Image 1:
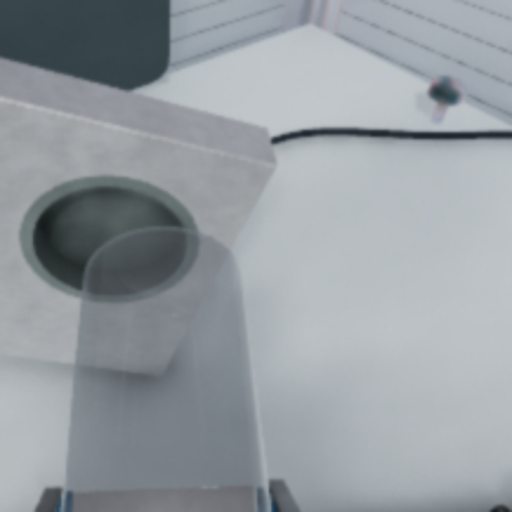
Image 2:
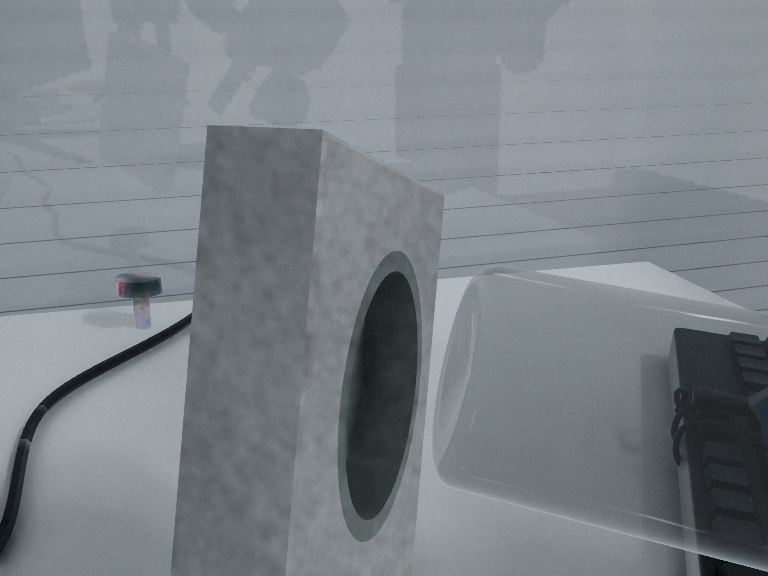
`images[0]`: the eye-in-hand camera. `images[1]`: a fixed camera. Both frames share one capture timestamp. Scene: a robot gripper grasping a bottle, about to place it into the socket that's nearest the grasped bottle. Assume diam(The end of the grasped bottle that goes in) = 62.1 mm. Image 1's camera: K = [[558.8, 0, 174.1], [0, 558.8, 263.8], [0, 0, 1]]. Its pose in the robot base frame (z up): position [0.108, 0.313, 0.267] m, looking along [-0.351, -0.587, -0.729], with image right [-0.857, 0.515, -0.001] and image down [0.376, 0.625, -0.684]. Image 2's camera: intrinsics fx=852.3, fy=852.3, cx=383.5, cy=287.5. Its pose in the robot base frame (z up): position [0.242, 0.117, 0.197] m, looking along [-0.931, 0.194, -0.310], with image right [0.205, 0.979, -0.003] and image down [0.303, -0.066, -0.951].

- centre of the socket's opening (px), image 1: [110, 246]
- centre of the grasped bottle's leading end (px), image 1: [162, 271]
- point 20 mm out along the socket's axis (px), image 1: [108, 282]
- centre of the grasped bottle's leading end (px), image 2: [456, 371]
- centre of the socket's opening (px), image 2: [386, 394]
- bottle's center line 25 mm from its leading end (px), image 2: [547, 391]
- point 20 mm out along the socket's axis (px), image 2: [462, 403]
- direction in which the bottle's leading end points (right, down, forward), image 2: [-0.95, -0.19, 0.26]
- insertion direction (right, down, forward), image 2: [-0.96, -0.09, 0.28]
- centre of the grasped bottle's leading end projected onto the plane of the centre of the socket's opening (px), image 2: [408, 365]
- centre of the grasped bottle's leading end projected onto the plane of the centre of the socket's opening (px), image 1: [161, 246]
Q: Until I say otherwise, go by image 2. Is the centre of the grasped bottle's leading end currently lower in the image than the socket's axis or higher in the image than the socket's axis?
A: higher
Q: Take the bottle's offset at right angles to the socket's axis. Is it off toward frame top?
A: Yes
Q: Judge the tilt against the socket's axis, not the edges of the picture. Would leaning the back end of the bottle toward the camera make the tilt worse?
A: No
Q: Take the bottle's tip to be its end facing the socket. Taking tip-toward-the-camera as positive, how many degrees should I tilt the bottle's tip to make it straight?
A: -1.7 degrees
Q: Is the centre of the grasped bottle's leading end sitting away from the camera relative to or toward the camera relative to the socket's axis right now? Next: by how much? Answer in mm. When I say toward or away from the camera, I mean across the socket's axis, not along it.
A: away, 19.7 mm
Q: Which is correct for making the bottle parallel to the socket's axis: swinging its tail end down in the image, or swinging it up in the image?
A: up
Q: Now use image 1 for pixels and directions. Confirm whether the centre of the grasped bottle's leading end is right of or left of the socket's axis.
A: right
